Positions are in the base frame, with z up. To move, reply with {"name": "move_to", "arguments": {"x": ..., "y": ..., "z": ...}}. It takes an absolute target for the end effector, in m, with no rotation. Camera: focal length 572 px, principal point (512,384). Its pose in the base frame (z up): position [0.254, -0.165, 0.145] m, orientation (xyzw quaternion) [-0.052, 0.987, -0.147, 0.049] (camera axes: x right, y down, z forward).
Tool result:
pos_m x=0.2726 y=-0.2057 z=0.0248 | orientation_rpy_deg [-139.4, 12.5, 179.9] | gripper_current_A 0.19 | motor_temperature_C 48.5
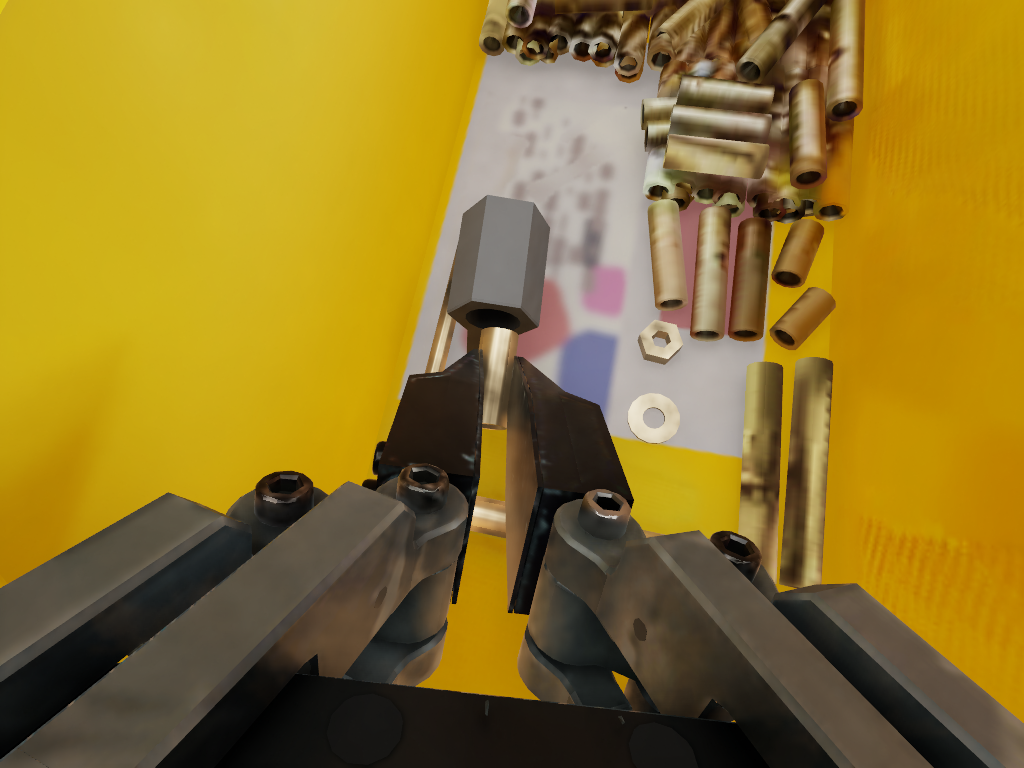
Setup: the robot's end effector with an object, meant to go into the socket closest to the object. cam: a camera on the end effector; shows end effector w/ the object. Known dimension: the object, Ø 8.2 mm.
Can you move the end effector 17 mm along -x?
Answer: {"name": "move_to", "arguments": {"x": 0.2556, "y": -0.2057, "z": 0.0248}}
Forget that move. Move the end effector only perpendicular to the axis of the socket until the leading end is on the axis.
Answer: {"name": "move_to", "arguments": {"x": 0.2745, "y": -0.2057, "z": 0.0249}}
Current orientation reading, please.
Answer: [-139.4, 12.5, 179.9]
